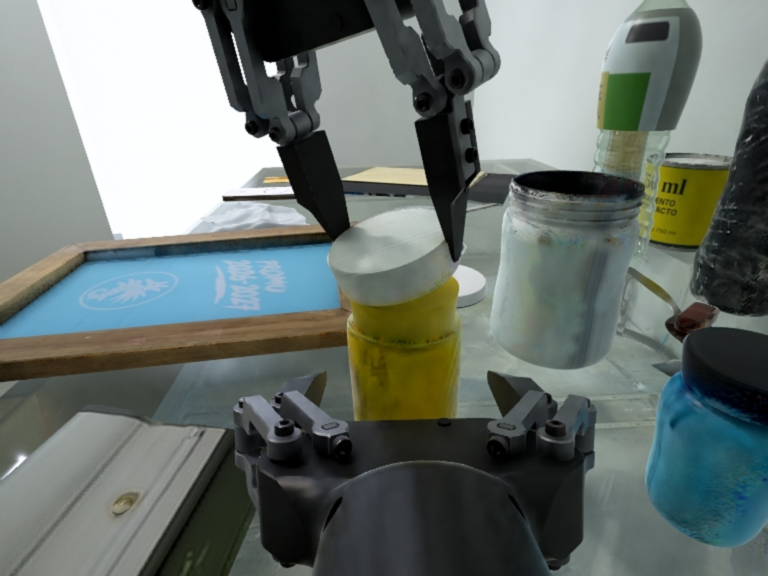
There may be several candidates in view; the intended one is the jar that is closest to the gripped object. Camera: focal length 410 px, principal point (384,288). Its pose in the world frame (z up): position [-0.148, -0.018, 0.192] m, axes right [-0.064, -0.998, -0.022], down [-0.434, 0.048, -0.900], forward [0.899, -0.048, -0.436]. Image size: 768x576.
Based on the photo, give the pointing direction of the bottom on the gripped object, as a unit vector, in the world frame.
[0.12, -0.27, -0.95]

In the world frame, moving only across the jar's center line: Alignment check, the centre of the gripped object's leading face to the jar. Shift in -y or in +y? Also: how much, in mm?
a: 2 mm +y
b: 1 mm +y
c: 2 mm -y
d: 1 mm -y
c

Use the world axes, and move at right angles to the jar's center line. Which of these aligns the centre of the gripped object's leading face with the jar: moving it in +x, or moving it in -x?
+x

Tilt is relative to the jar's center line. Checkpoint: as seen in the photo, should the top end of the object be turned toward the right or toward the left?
right

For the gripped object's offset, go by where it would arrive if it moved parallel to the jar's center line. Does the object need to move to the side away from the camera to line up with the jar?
Yes

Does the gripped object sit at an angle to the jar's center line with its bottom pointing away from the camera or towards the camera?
away

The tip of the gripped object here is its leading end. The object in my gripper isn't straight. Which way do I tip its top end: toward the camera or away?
Away from the camera.

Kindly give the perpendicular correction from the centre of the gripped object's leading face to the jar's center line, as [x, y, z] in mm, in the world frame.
[3.8, -2.3, 0.0]

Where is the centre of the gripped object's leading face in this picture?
(399,267)

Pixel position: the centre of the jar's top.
(403,285)

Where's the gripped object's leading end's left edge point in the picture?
(341,280)

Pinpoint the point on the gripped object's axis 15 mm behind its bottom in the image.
(390,239)

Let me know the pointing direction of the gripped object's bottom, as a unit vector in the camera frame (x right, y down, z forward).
[0.29, 0.79, 0.54]

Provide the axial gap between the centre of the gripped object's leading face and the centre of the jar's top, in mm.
11 mm

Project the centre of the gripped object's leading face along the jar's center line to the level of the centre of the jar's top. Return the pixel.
(399,288)

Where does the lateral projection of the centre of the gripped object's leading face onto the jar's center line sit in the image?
(403,263)
